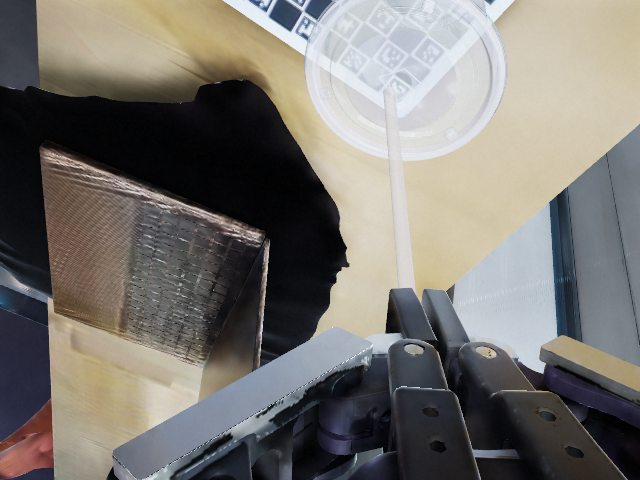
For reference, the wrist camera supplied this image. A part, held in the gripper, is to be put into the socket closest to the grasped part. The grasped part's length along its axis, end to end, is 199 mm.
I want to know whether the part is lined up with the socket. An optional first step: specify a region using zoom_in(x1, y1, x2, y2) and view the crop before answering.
zoom_in(340, 40, 440, 140)
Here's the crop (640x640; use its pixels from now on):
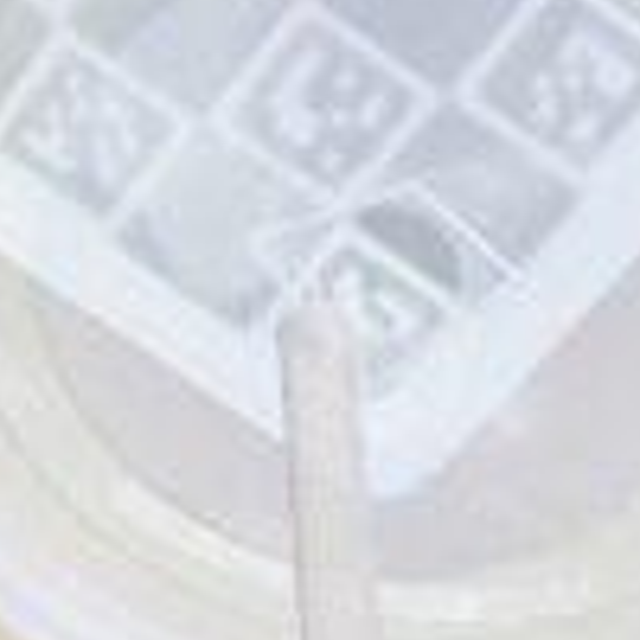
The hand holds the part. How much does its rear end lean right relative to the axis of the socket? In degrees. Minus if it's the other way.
11
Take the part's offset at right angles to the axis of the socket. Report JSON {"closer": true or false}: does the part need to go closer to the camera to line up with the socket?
{"closer": true}
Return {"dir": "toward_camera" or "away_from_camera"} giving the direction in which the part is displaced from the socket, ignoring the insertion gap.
{"dir": "away_from_camera"}
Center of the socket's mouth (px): x=370, y=285
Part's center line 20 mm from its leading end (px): x=328, y=485
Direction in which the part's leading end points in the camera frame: [0.04, -0.75, 0.66]
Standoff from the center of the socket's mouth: 6.4 mm
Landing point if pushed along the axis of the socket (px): x=326, y=287
